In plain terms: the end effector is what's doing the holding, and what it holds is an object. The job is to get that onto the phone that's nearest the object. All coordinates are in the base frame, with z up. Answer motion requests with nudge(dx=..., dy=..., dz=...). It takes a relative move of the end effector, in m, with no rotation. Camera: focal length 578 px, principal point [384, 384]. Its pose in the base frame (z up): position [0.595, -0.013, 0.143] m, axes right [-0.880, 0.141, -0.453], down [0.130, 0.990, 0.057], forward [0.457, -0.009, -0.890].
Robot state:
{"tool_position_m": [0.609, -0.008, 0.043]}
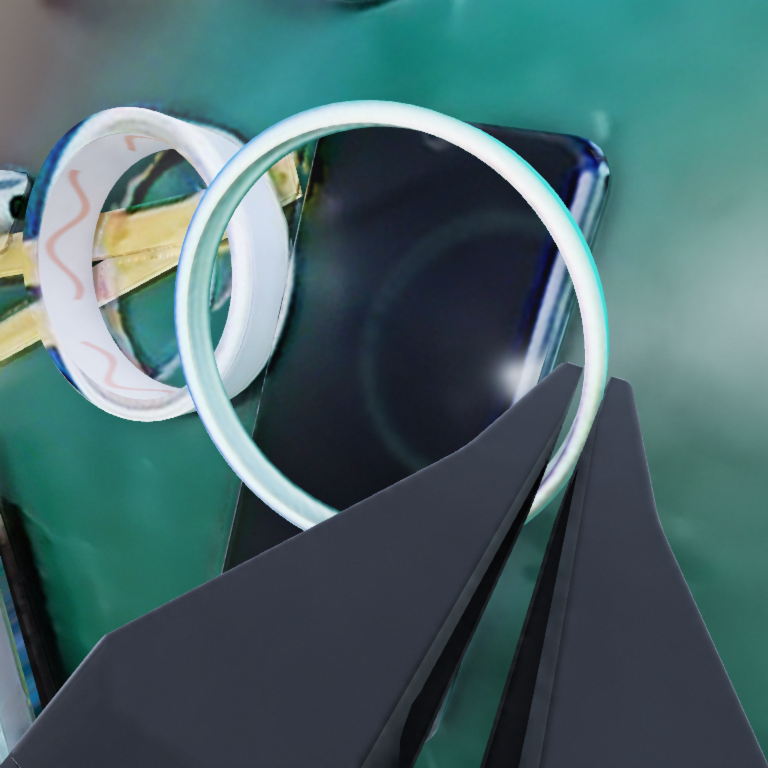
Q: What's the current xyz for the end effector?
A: [0.609, -0.008, 0.043]
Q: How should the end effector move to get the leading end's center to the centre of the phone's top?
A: nudge(dx=0.022, dy=0.018, dz=-0.034)
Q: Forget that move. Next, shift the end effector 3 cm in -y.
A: nudge(dx=0.000, dy=-0.030, dz=0.000)
